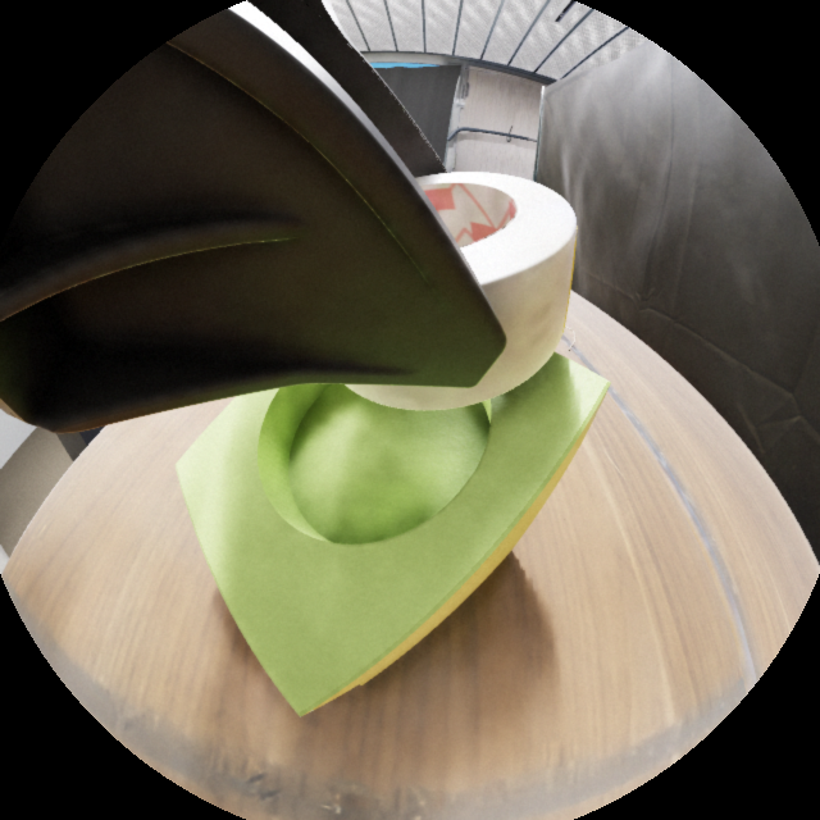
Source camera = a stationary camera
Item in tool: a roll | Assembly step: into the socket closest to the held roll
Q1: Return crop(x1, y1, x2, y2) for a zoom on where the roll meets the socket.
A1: crop(210, 110, 720, 620)
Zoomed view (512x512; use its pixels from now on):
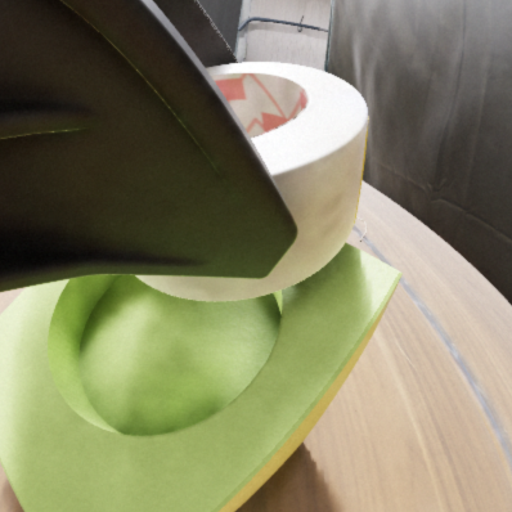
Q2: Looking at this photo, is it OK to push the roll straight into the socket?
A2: No. Shift the roll 0.0310 m left and 0.0157 m closer to the camera. Then slide it straight in.
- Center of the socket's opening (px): [149, 304]
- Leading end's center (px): [230, 196]
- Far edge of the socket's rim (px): [131, 227]
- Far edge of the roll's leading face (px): [195, 147]
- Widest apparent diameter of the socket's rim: 249 px
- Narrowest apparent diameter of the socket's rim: 202 px
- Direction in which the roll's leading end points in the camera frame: [0.24, 0.52, 0.82]
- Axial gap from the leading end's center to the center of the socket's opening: 0.0100 m
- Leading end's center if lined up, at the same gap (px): [133, 283]
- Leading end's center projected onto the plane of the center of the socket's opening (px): [237, 223]
